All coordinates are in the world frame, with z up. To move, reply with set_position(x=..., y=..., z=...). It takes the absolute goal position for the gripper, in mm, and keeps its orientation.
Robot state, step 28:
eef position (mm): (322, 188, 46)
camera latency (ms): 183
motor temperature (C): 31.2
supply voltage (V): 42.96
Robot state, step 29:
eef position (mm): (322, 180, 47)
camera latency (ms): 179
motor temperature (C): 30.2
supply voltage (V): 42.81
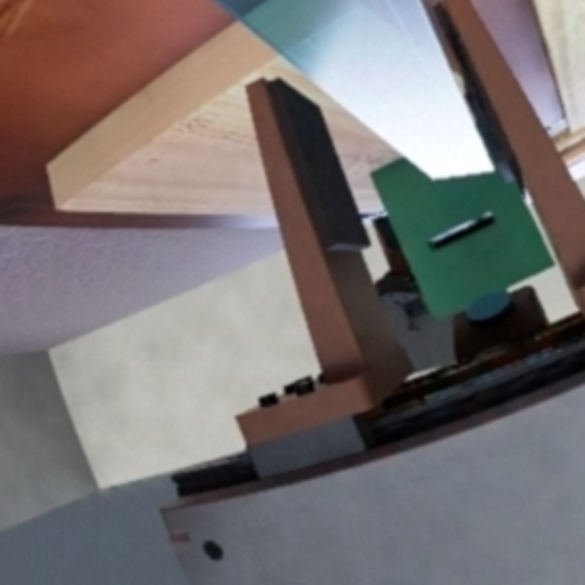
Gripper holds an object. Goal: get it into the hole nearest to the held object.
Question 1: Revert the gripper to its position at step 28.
set_position(x=322, y=188, z=46)
